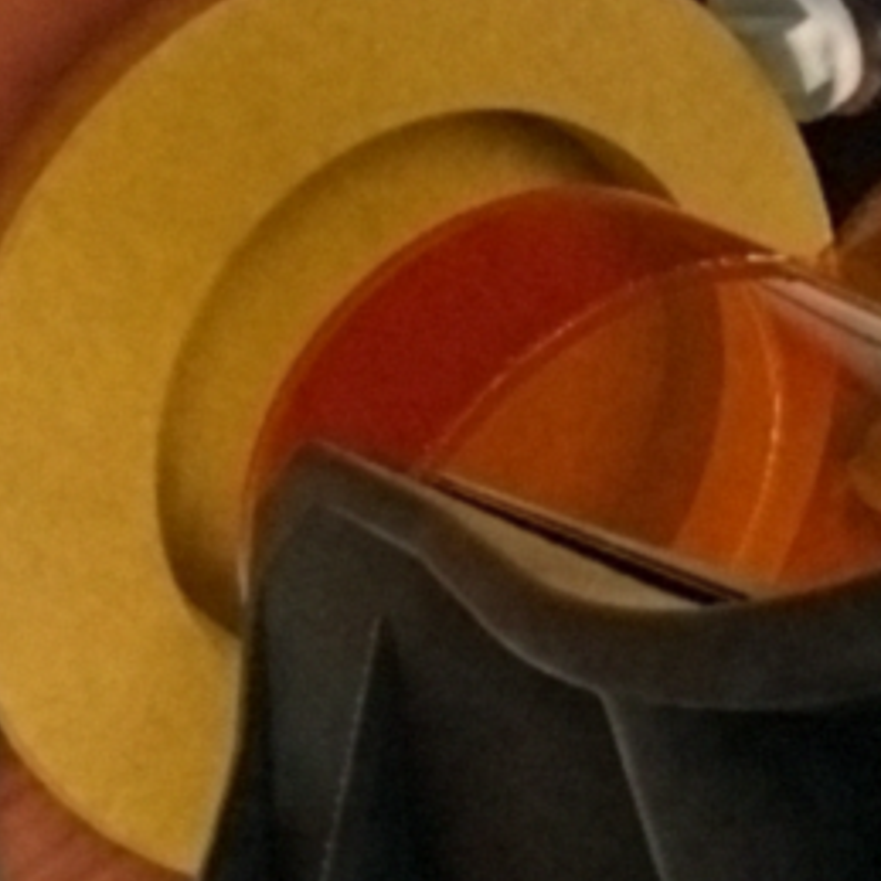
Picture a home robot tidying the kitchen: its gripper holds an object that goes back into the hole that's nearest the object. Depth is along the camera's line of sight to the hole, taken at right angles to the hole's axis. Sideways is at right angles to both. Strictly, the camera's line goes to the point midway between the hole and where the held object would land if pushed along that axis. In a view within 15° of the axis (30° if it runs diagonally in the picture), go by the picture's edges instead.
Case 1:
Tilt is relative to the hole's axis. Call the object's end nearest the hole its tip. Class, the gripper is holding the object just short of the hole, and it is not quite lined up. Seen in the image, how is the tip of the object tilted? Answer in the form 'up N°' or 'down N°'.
up 5°
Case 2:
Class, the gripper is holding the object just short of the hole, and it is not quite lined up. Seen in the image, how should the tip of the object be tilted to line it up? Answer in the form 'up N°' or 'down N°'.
down 5°
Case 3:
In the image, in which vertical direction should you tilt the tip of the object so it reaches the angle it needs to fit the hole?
Down
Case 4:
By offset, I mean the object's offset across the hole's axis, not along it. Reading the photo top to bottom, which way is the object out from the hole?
Toward the bottom
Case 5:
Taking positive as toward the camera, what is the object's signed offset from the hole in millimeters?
-8 mm
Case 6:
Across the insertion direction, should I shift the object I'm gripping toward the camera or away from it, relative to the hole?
I should shift it toward the camera.
